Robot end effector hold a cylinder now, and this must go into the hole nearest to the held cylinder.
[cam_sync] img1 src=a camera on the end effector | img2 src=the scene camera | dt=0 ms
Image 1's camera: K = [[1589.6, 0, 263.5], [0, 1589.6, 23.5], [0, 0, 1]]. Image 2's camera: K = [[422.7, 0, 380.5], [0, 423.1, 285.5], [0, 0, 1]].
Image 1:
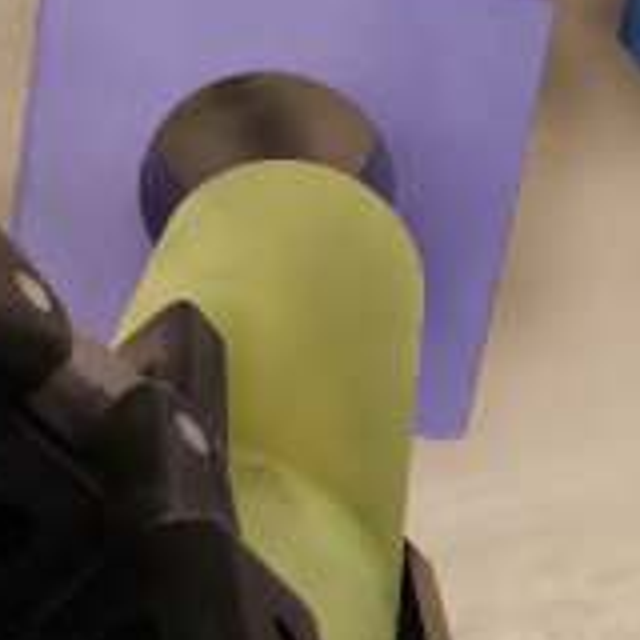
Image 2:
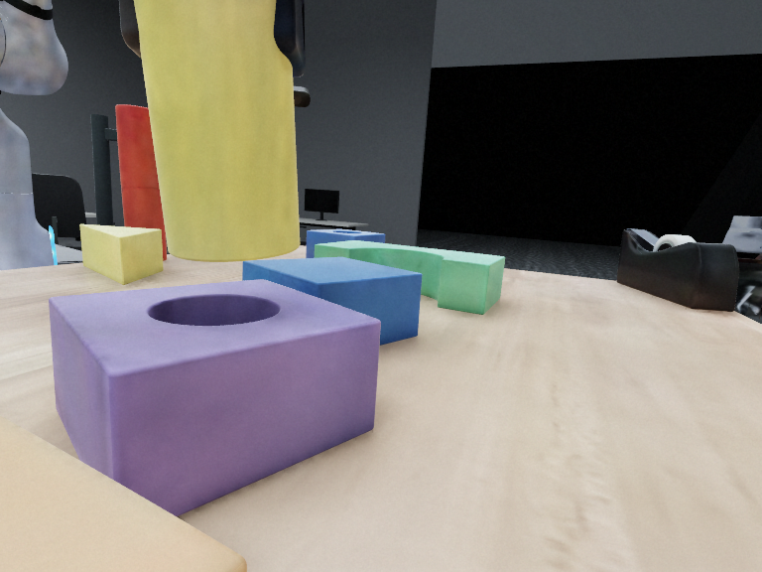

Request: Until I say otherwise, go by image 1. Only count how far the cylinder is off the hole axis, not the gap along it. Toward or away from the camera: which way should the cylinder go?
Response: Toward the camera

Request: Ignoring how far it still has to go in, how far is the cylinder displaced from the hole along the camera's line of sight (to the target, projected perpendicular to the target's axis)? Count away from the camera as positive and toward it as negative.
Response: +5.9 mm

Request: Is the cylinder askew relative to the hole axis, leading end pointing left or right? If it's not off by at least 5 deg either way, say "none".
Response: right

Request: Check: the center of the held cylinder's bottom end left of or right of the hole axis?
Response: right
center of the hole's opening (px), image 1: (267, 194)
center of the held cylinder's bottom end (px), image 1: (288, 283)
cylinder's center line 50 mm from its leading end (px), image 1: (238, 478)
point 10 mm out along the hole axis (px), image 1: (266, 218)
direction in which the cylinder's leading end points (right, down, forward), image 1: [0.13, -0.28, 0.95]
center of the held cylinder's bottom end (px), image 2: (237, 248)
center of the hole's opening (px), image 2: (217, 308)
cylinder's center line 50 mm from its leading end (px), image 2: (221, 69)
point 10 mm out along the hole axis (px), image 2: (217, 277)
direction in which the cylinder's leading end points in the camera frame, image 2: [-0.01, 0.96, 0.29]
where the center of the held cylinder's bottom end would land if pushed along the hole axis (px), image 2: (236, 310)
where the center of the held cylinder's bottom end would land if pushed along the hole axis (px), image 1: (287, 229)
